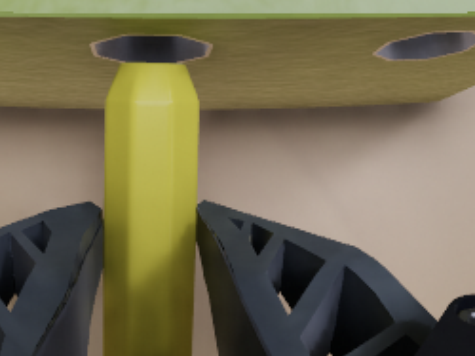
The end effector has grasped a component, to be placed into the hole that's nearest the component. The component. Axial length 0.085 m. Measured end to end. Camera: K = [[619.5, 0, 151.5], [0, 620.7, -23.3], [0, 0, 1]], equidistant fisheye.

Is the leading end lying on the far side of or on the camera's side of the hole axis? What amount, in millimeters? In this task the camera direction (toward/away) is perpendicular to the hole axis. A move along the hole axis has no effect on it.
2 mm to the camera's side
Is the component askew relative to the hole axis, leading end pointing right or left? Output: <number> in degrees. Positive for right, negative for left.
0.9
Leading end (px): (152, 63)
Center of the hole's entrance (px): (151, 50)
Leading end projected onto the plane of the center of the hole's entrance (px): (152, 47)
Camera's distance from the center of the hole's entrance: 12.0 cm
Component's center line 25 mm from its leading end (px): (150, 193)
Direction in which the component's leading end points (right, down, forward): [0.02, -0.99, 0.16]
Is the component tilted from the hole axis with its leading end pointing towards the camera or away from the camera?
Towards
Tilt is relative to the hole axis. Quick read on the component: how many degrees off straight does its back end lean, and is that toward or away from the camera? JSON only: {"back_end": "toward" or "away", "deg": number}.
{"back_end": "away", "deg": 12.1}
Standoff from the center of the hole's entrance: 3 mm
